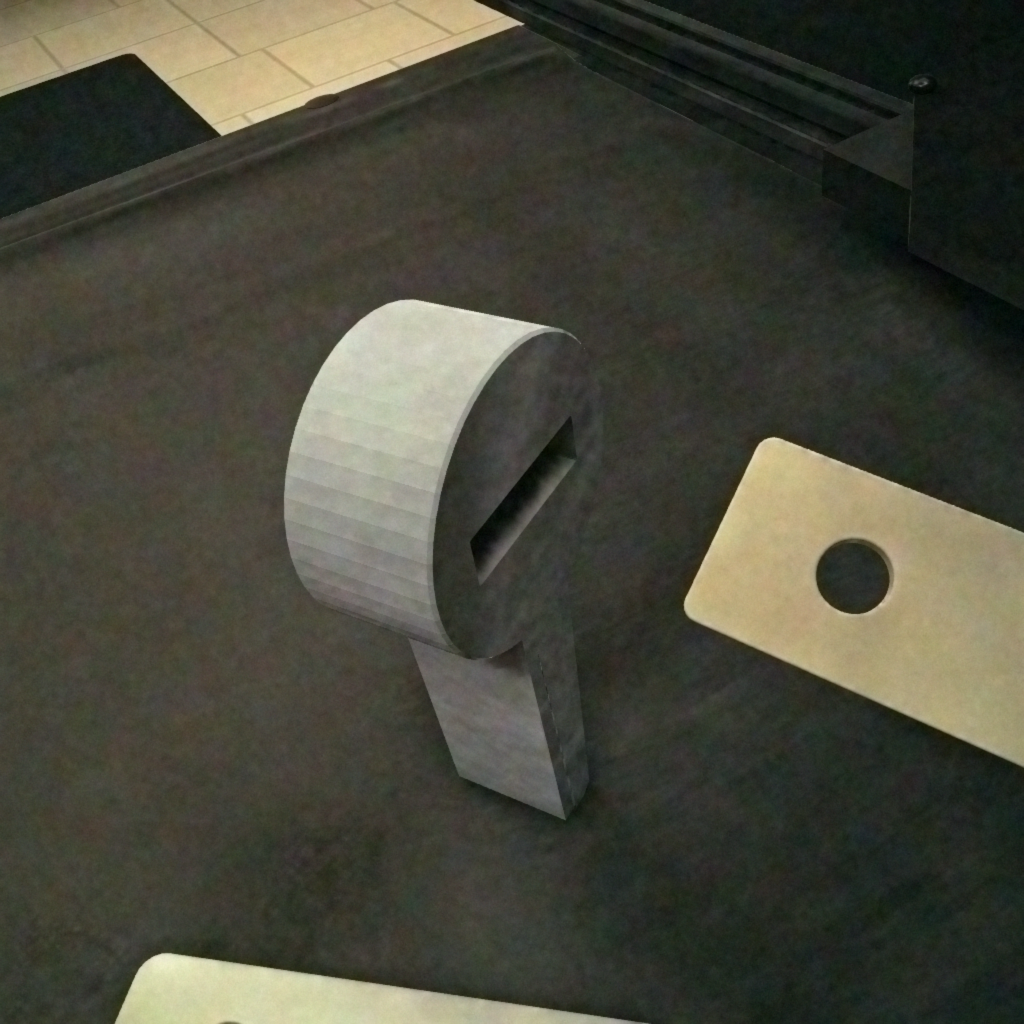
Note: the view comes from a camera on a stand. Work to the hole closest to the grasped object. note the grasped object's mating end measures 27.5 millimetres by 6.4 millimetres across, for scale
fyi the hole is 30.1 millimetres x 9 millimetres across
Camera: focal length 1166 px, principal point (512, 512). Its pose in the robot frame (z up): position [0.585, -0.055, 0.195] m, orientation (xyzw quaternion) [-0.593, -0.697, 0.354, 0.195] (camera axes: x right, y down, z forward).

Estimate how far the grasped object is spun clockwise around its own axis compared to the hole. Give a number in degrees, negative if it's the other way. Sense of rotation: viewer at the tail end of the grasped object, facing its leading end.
-39

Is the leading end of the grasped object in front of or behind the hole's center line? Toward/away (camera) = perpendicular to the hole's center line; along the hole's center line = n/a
behind

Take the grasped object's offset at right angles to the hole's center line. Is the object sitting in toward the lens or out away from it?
out

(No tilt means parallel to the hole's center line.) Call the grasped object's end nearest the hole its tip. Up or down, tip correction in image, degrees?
Down 8°

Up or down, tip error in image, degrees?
Up 8°

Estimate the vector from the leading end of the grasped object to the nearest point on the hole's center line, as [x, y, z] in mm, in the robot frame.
[3.3, -1.0, -1.3]

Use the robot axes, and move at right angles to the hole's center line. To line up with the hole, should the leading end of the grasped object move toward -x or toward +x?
+x

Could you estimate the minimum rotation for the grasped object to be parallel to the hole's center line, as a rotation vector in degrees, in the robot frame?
[14, -4, -2]

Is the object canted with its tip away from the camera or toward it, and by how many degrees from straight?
Tip toward the camera, 12°

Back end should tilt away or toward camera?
toward

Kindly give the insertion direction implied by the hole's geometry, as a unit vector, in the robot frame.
[-0.29, -0.96, 0.00]
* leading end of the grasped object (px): (719, 525)
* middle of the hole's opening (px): (527, 497)
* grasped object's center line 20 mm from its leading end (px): (858, 584)
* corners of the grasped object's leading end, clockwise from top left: (757, 433), (758, 441), (682, 614), (678, 613)
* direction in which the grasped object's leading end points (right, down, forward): [-0.89, -0.39, 0.24]
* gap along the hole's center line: 29 mm
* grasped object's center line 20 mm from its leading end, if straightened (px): (863, 564)
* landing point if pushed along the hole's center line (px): (537, 476)
